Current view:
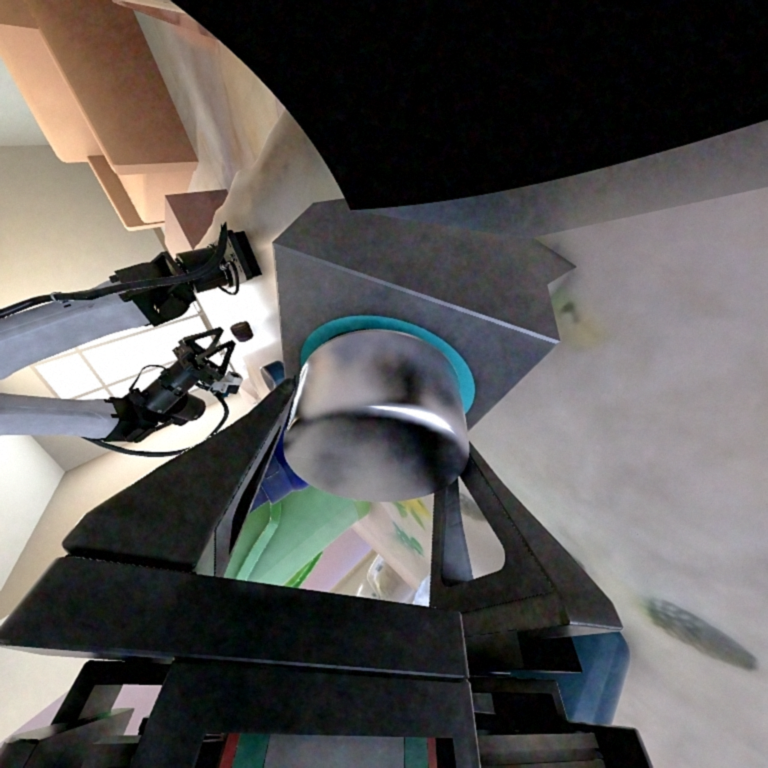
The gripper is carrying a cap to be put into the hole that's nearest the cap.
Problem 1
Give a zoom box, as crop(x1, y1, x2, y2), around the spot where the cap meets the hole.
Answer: crop(250, 220, 540, 510)
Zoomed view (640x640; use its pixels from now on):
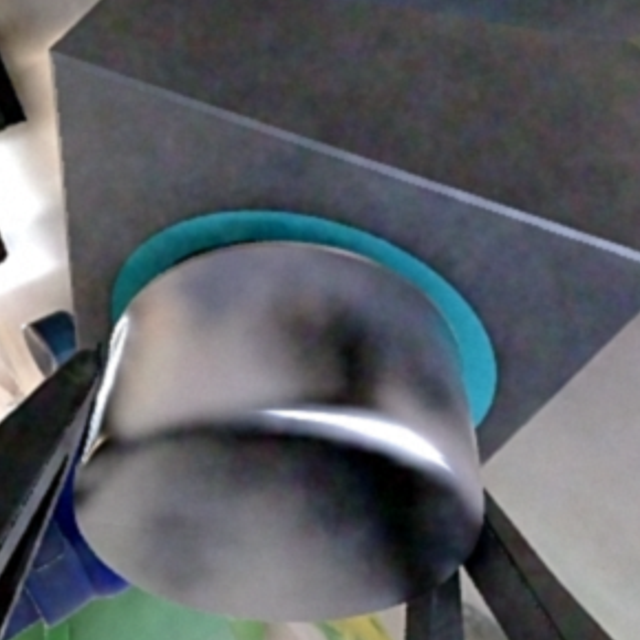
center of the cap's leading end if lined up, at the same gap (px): (285, 403)
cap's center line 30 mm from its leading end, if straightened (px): (245, 512)
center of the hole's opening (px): (295, 369)

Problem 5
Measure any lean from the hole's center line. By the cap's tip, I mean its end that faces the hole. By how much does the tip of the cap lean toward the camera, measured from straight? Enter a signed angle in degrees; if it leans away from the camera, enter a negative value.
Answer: -8°

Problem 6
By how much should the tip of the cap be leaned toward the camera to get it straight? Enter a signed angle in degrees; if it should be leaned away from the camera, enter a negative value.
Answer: 8°
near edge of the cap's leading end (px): (322, 240)
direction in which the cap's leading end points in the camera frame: [0.03, -0.70, 0.71]
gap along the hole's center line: 10 mm

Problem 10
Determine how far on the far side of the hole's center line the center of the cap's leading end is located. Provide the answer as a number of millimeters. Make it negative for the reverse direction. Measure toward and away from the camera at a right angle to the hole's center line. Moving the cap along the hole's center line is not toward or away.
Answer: -8

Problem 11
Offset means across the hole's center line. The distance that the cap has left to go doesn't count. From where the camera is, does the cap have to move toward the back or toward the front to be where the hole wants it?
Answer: back
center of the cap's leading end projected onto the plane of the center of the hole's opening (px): (296, 346)
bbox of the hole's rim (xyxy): [139, 240, 462, 458]
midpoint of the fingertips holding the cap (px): (274, 427)
